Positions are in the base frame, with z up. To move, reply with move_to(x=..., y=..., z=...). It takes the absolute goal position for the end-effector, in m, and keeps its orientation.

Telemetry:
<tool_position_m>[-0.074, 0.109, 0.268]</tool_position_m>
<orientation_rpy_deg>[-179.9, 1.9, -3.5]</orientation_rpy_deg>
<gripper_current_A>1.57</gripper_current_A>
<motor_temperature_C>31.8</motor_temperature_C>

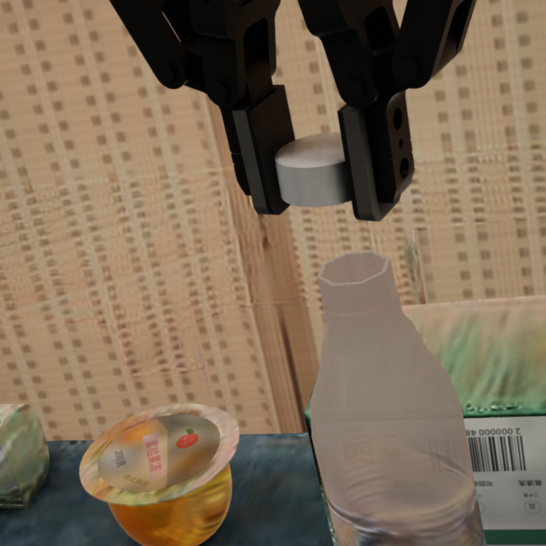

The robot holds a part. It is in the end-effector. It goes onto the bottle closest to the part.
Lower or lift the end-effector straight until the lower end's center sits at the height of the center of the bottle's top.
move_to(x=-0.074, y=0.109, z=0.238)
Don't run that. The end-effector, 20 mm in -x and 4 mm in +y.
move_to(x=-0.094, y=0.113, z=0.268)
